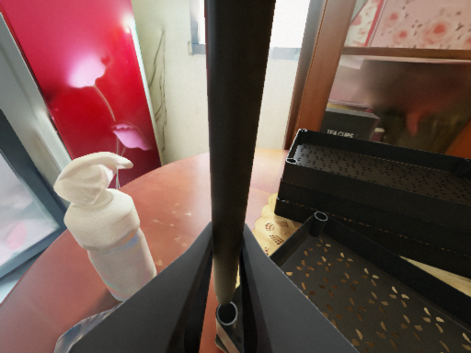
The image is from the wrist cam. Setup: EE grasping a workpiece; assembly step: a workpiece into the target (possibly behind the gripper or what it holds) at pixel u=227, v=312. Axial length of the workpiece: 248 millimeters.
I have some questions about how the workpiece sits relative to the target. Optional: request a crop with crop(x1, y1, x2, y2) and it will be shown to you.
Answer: crop(190, 253, 290, 353)
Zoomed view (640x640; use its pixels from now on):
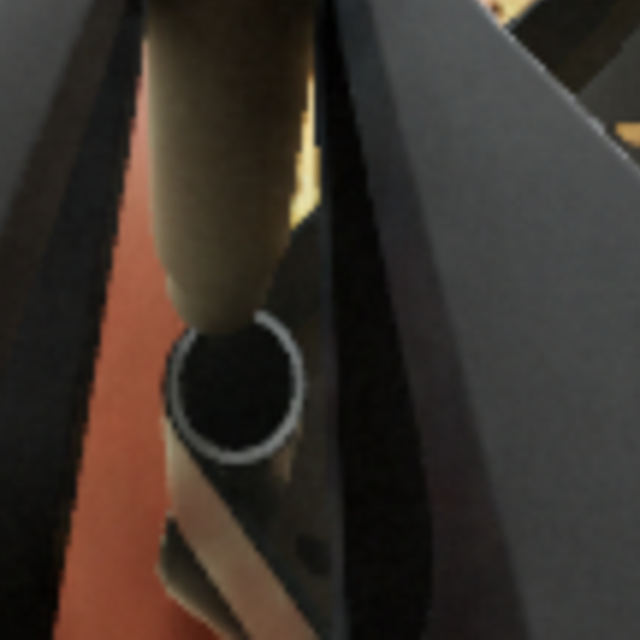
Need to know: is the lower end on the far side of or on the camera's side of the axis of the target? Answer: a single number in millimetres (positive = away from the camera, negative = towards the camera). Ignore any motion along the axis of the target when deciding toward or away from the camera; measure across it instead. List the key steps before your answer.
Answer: Lower end at [218, 276], target at [236, 382]
Gap along the axis ≈ 6.3 mm
Pushed straight in, it lands at [217, 299]
Its miss has a component of 81.0 px away from the camera
Scale that way ≈ 8.67 px/mm
Offset = 81.0 / 8.67 = 9.3 mm
So: 9.3
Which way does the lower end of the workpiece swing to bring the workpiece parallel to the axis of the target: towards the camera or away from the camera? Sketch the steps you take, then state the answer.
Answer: If it were straight, the workpiece would be seen about 24° from end-on
It's seen about 19° from end-on
Its back end leans 24 - 19 = 5° towards the camera, so its lower end points away from the camera
So: Towards
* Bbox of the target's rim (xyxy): [181, 320, 291, 447]
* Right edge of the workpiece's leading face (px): [270, 280]
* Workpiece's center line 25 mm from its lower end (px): [222, 195]
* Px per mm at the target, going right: 7.9
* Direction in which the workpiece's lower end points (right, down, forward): [-0.06, 0.78, 0.62]
